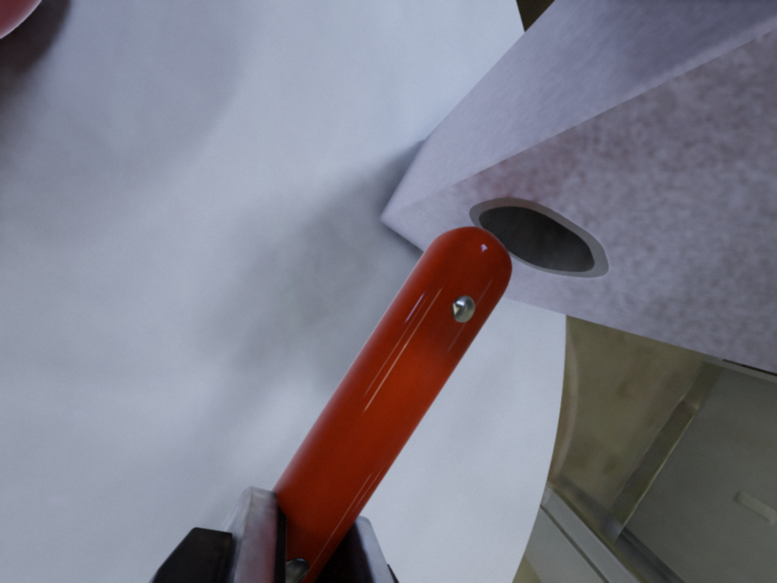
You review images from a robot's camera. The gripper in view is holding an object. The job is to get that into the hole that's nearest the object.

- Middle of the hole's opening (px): [531, 242]
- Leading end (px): [486, 237]
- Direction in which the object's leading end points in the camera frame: [0.57, -0.82, 0.08]
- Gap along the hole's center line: 3 mm
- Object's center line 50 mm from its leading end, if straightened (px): [365, 439]
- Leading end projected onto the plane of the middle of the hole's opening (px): [494, 223]

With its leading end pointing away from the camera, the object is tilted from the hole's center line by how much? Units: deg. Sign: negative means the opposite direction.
+6.9

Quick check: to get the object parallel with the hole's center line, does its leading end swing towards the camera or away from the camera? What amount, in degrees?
Towards, 6.9°

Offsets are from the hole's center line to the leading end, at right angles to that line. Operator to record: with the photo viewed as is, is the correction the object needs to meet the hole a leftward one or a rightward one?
Rightward
